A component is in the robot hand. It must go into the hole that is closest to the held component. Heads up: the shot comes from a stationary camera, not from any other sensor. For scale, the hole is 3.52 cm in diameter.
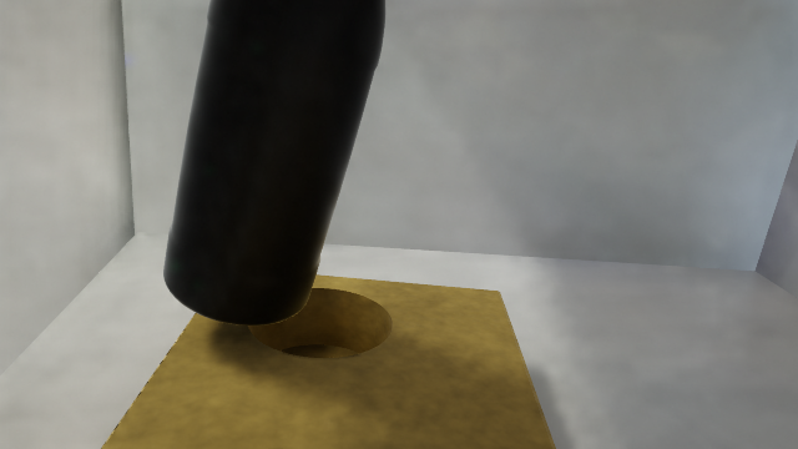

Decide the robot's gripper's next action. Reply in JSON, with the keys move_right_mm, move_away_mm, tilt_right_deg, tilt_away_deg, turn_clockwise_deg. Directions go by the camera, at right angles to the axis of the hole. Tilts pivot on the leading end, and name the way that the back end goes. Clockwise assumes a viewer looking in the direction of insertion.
{"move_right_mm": 19.7, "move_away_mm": 3.1, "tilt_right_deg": -11, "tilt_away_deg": 6, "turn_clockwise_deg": 0}
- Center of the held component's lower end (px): (237, 287)
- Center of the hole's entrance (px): (321, 319)
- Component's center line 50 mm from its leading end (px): (286, 74)
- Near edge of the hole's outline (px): (325, 359)
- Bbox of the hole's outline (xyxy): [247, 288, 392, 358]
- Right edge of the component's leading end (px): (306, 298)
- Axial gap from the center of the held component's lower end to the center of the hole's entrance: 10.1 mm
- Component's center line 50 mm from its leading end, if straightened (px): (238, 61)
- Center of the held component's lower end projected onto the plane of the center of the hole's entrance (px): (237, 326)
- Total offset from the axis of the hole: 19.9 mm
